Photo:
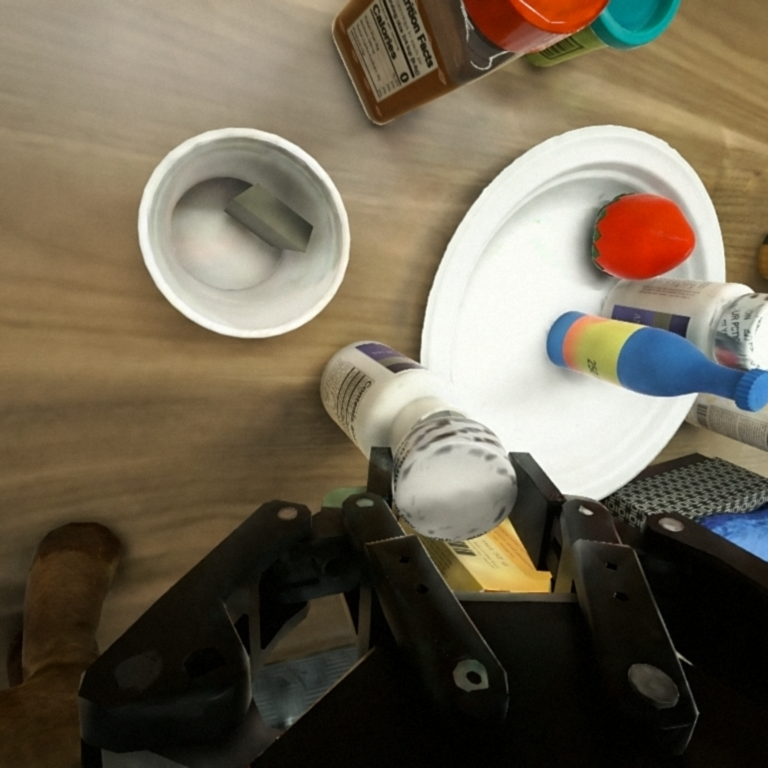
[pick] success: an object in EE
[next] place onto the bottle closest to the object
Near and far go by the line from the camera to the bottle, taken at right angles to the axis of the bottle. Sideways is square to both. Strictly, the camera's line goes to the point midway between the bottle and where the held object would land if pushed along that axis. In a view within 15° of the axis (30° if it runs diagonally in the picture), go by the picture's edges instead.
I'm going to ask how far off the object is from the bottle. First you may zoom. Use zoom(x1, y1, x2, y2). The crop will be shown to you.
zoom(370, 360, 590, 580)
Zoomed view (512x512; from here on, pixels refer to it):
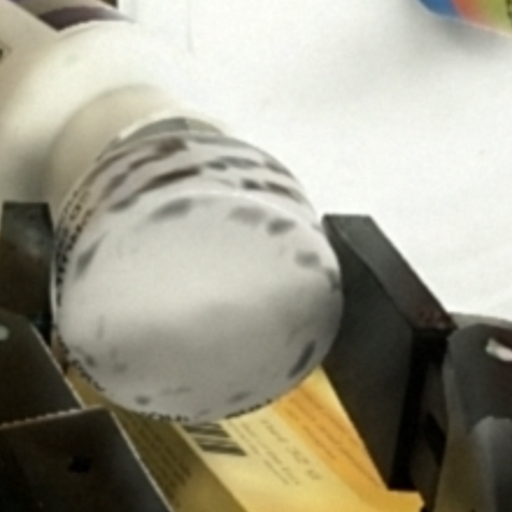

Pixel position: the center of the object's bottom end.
(183, 241)

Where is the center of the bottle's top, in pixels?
(166, 203)

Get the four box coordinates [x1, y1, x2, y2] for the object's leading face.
[51, 126, 314, 347]

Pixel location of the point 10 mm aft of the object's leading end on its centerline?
(191, 281)

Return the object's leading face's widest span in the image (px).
263

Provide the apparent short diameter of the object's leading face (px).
219

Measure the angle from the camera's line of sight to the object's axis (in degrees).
34

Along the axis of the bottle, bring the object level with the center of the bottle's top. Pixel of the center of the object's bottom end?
(146, 211)

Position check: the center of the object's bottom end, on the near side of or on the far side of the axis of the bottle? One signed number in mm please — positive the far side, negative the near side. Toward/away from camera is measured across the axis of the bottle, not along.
-2.1

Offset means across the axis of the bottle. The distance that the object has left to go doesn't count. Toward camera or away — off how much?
2.1 mm toward the camera.

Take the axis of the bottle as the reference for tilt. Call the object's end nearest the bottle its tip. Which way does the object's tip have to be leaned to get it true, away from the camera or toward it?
Toward

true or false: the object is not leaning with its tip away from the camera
false
